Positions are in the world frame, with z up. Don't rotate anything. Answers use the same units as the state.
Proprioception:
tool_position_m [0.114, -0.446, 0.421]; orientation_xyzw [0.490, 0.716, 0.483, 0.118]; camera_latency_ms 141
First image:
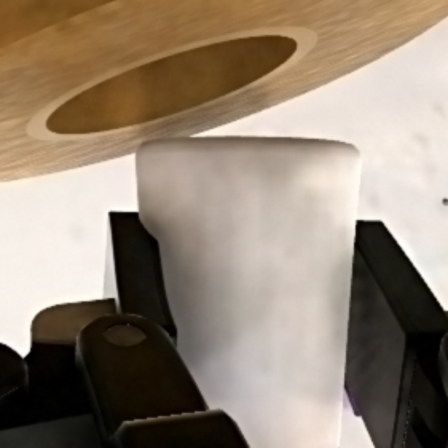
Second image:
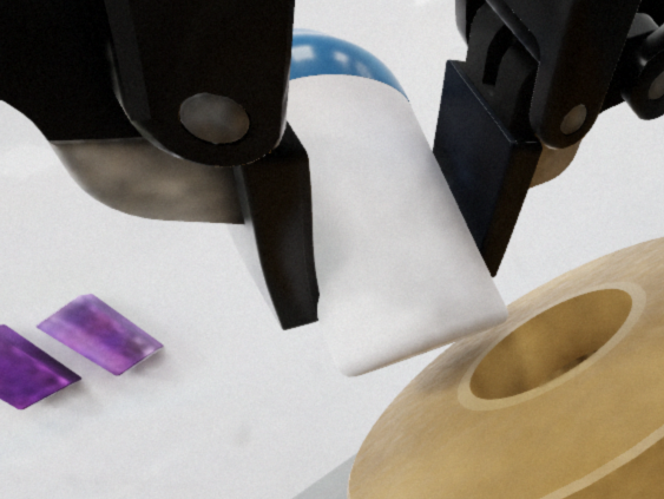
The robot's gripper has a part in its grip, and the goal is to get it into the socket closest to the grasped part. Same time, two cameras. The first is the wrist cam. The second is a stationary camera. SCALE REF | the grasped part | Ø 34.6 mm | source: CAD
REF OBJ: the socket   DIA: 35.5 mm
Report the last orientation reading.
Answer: [0.490, 0.716, 0.483, 0.118]
